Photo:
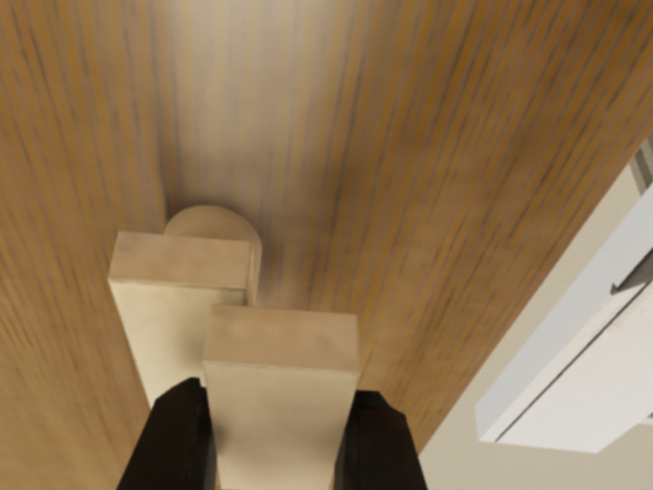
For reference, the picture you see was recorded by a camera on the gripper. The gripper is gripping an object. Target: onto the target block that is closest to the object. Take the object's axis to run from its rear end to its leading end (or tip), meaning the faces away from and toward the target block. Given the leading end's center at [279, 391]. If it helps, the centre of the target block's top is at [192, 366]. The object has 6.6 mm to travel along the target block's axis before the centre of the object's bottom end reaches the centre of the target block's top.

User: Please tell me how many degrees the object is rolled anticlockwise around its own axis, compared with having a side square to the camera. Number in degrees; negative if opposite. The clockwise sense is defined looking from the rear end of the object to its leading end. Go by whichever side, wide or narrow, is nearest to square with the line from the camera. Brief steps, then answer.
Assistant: Across its leading end, its midline runs from [219, 387] to [339, 395]
Square to the camera, that would run from [219, 387] to [339, 395]
So it's rolled about 0°
Answer: 0

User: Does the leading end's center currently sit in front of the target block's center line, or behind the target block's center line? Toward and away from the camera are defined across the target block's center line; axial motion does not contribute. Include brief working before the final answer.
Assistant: Leading end at [279, 391], target block at [192, 366]
Gap along the axis ≈ 6.6 mm
Pushed straight on, it lands at [281, 369]
Its miss has a component of 9.0 px toward the viewer
Scale that way ≈ 2.21 px/mm
Offset = 9.0 / 2.21 = 4.1 mm
Answer: In front

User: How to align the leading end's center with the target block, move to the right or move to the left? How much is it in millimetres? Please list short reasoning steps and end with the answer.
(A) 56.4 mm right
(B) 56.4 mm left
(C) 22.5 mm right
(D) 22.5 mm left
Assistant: Leading end at [279, 391], target block at [192, 366]
Gap along the axis ≈ 6.6 mm
Pushed straight on, it lands at [281, 369]
Its miss has a component of 88.8 px to the right
Scale that way ≈ 3.94 px/mm
Offset = 88.8 / 3.94 = 22.5 mm
Answer: D

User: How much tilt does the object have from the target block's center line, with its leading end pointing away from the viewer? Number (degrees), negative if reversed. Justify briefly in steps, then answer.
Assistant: If it were straight, the object would be seen about 58° from end-on
It's seen about 57° from end-on
Its rear end leans 58 - 57 = 1° toward the viewer, so its leading end points away from the viewer
Answer: 1
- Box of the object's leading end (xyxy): [210, 303, 359, 451]
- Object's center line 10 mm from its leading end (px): [277, 426]
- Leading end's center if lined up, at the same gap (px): [188, 388]
